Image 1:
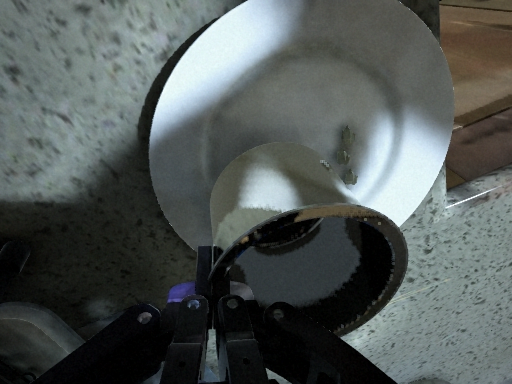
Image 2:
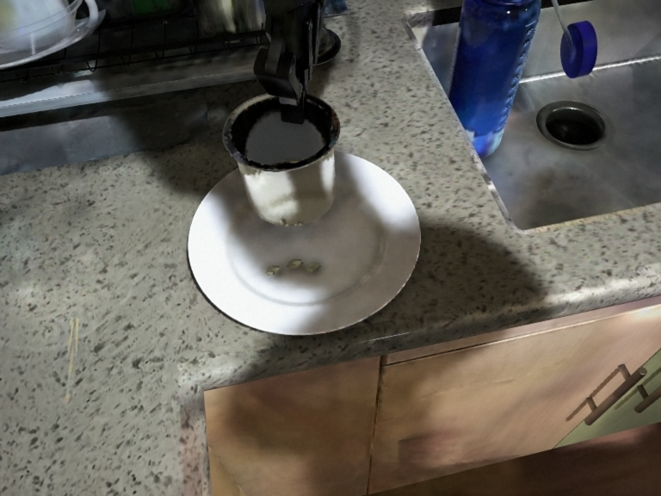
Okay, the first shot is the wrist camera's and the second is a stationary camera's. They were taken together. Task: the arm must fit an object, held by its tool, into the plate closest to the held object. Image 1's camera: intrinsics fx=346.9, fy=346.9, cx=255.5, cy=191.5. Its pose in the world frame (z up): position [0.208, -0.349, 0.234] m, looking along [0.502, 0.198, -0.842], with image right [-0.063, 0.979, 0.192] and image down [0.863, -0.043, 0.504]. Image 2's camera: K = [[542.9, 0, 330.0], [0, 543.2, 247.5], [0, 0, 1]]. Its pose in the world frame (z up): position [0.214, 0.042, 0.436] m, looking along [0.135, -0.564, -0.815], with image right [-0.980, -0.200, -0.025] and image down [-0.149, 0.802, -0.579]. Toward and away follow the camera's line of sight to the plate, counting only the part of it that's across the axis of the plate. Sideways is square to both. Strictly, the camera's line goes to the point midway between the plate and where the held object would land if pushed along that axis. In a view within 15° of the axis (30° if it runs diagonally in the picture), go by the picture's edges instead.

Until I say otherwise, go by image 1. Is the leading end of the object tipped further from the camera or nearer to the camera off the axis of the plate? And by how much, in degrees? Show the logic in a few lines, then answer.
If it were straight, the object would be seen about 35° from end-on
It's seen about 36° from end-on
Its tail end leans 36 - 35 = 1° further from the camera, so its leading end points nearer to the camera
=> nearer, 1 degree
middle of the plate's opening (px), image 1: [308, 165]
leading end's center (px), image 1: [272, 197]
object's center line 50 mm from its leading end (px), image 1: [293, 245]
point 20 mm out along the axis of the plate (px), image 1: [318, 178]
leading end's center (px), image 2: [292, 192]
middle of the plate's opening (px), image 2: [301, 229]
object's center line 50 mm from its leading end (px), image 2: [286, 155]
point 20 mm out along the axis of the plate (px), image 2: [300, 216]
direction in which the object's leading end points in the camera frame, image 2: [0.05, 0.58, 0.81]
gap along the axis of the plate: 17.2 mm
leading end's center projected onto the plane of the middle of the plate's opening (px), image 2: [293, 204]
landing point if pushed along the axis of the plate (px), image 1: [267, 185]

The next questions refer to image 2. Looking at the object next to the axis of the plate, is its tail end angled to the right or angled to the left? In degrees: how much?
left, 2 degrees

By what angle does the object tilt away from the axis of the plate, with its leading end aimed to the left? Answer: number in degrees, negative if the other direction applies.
-2
